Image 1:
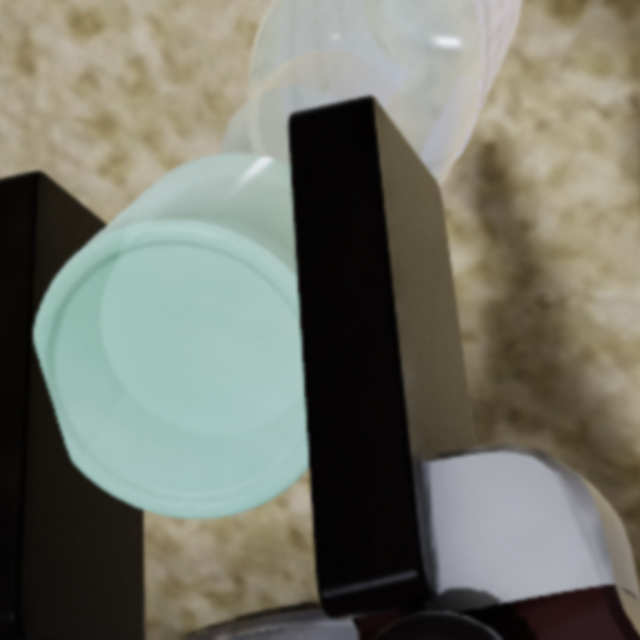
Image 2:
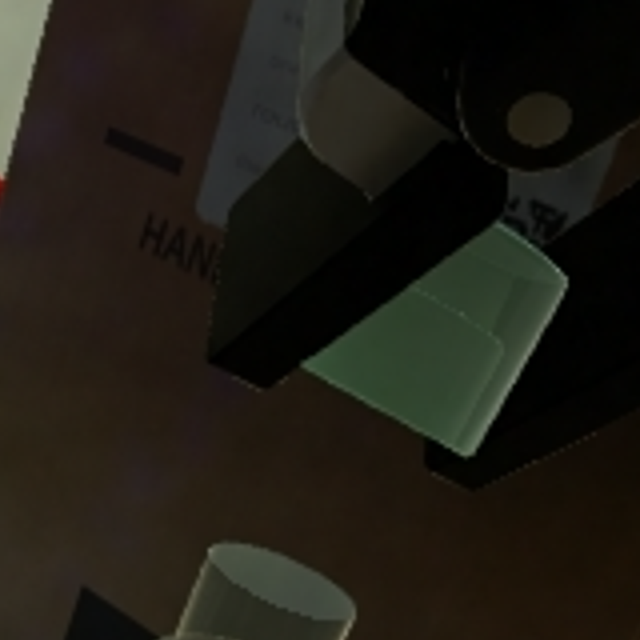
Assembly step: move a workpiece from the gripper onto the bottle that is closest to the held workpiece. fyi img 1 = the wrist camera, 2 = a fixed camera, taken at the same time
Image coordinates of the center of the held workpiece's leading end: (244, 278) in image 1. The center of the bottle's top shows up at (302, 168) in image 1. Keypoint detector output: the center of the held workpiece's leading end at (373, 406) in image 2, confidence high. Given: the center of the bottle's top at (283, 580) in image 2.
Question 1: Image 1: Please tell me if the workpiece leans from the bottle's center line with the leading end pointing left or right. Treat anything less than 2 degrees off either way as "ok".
left

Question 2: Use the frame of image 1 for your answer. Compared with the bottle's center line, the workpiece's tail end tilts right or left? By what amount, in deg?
right, 5 degrees

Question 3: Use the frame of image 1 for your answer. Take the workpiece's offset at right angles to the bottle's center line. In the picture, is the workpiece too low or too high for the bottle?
It's too low in the picture.

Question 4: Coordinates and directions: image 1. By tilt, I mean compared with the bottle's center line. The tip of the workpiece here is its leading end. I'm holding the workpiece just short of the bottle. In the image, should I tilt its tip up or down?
Up

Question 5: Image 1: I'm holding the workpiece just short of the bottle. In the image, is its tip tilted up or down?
Down
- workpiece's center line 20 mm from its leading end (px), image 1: (182, 372)
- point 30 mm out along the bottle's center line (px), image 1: (206, 301)
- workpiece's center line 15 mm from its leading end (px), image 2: (440, 277)
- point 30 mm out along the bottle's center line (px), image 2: (390, 338)
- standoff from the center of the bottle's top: 22.9 mm
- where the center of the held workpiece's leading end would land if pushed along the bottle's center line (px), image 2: (292, 587)
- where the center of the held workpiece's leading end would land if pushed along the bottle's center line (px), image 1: (311, 180)
